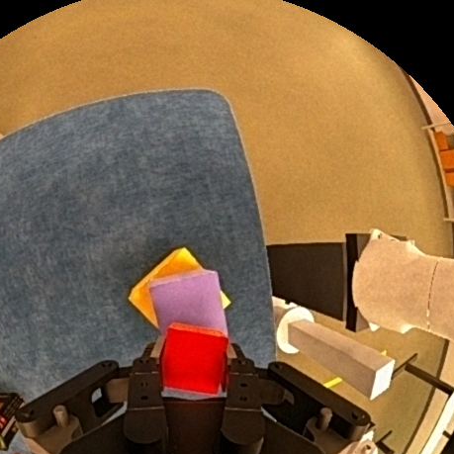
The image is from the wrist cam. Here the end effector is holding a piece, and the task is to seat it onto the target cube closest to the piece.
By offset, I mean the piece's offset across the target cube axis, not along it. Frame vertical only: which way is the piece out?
Toward the bottom

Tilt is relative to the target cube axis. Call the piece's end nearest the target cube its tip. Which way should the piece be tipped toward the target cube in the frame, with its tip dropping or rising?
rising

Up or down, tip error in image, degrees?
Down 11°

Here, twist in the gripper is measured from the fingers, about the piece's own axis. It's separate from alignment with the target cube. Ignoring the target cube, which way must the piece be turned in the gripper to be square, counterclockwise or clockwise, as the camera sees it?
It must be turned counterclockwise in the gripper.

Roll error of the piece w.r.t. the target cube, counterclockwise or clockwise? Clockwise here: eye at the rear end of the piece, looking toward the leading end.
Clockwise

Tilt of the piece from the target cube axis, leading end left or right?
Right

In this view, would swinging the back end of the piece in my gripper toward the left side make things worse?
Yes

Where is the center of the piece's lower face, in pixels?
[193, 350]

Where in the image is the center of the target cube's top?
[190, 312]

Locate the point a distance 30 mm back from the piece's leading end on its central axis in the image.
[193, 361]

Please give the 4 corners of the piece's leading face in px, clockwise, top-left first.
[173, 322], [221, 330], [212, 377], [165, 369]

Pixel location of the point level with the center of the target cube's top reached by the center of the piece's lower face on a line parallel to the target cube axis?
[190, 345]
